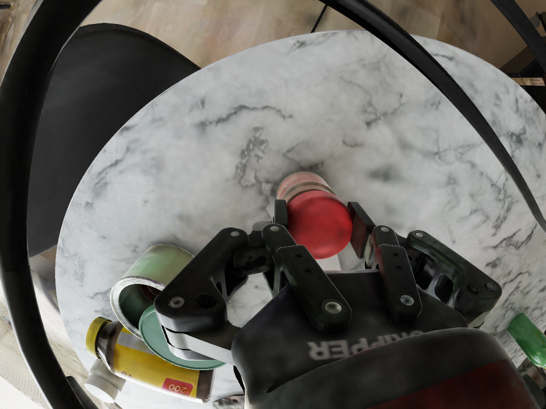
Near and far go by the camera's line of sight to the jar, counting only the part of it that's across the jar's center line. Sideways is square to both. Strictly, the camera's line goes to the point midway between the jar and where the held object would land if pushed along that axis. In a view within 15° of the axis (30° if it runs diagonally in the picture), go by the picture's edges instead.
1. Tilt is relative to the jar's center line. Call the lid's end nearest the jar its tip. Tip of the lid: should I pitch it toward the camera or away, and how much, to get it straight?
Away, 4°
